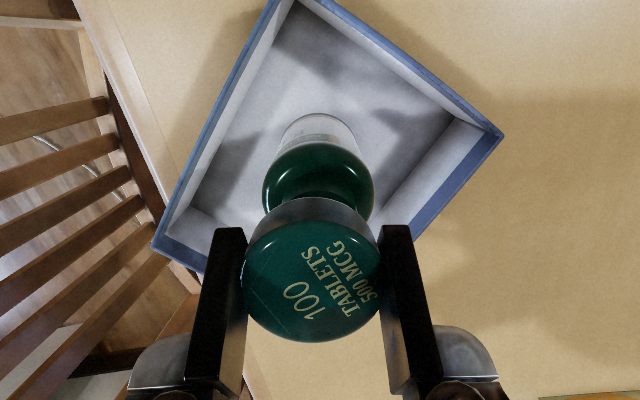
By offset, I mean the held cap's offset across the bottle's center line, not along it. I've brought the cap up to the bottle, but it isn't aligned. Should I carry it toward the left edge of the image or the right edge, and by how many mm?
The right edge, 2 mm
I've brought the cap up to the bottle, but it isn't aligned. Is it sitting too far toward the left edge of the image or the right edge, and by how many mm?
The left edge, 2 mm
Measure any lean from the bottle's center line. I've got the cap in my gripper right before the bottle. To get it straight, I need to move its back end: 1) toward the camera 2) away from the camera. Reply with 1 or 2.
2
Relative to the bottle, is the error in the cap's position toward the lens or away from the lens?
Toward the lens
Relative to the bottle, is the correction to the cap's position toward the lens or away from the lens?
Away from the lens
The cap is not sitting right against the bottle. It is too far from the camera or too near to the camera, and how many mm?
Too near to the camera, by 2 mm.
